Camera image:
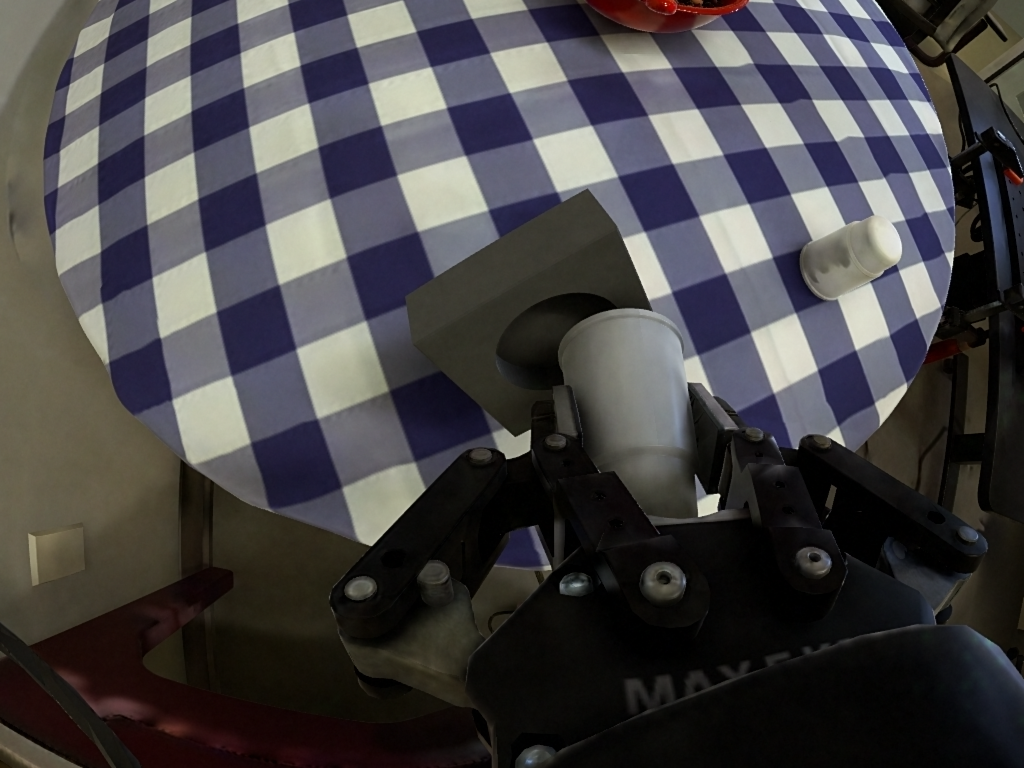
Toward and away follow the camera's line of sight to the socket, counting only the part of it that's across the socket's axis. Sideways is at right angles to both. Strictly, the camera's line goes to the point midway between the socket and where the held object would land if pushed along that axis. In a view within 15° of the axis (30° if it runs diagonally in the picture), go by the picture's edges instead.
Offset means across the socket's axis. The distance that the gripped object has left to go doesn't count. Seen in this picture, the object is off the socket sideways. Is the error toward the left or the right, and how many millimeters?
Toward the right, 18.3 mm
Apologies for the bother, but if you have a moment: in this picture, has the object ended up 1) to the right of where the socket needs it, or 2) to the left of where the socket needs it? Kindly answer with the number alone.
1
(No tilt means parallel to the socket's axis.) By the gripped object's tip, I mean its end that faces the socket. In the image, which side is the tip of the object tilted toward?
Right
